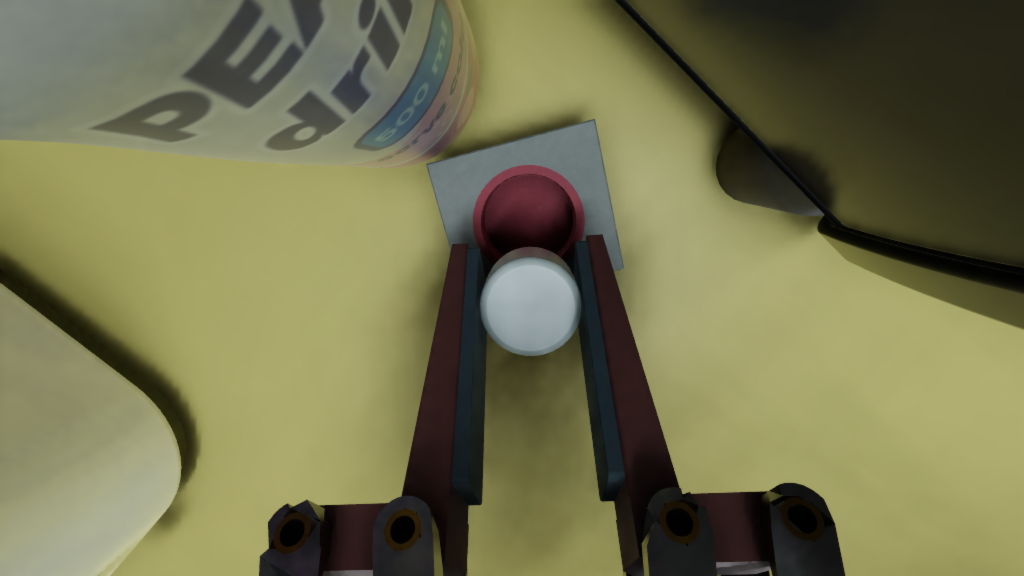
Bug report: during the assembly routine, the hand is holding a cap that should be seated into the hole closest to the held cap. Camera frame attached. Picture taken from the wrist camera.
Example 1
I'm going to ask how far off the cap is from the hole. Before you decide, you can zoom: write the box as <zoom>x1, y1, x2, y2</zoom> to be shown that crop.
<zoom>360, 120, 680, 440</zoom>
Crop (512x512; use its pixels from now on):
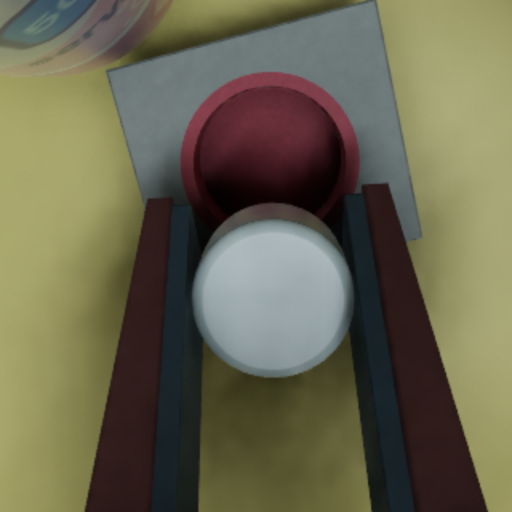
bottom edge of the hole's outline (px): (268, 239)
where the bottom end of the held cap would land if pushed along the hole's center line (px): (273, 254)
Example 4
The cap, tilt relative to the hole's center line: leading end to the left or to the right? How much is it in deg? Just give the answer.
0°
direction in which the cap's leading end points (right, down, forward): [0.04, -0.20, 0.98]
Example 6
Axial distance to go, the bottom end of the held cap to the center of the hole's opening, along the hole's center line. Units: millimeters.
Hard to tell when looking along the axis: probably 15 to 30 mm. A look from the side would help.
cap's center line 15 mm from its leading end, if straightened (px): (272, 297)
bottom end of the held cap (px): (272, 274)
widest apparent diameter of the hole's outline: 154 px
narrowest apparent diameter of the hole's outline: 152 px
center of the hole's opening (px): (269, 164)
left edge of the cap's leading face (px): (200, 273)
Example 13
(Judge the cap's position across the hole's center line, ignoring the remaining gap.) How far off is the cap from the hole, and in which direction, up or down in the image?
18 mm down
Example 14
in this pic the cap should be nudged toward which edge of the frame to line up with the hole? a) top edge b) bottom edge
a
